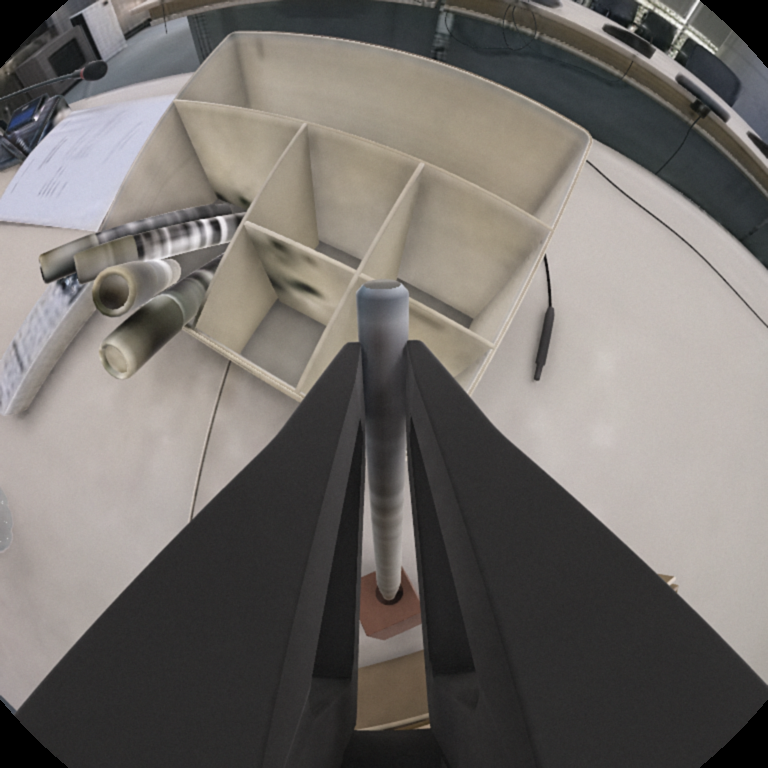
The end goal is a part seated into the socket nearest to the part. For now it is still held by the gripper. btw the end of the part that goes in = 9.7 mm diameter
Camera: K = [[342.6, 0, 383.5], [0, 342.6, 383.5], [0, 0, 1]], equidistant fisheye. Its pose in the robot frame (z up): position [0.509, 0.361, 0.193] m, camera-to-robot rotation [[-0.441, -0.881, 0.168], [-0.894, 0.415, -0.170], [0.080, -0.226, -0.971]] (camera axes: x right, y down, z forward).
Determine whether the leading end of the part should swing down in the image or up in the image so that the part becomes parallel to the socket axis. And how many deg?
Up, 11.4 degrees
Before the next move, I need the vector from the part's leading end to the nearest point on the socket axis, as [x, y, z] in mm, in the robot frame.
[1.4, -0.6, -1.0]
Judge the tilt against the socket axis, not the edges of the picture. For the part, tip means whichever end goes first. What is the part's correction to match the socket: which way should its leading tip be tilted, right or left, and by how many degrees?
Right, 10.1 degrees
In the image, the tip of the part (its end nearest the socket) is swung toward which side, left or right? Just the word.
left
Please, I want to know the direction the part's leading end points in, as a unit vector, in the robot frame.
[-0.66, 0.24, -0.71]
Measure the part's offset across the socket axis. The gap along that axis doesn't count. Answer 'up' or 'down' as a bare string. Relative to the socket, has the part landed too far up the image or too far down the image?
down
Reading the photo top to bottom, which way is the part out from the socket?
Toward the bottom
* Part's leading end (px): (388, 595)
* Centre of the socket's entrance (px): (389, 592)
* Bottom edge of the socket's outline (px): (389, 605)
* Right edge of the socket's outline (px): (403, 591)
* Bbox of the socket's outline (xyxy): [375, 579, 403, 605]
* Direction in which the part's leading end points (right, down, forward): [0.02, 0.84, 0.54]
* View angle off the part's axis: 21.9 degrees
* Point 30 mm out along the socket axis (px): (374, 578)
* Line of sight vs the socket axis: 15.1 degrees
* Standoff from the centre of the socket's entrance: 1.5 mm
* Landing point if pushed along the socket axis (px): (389, 595)
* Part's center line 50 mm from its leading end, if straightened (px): (360, 568)
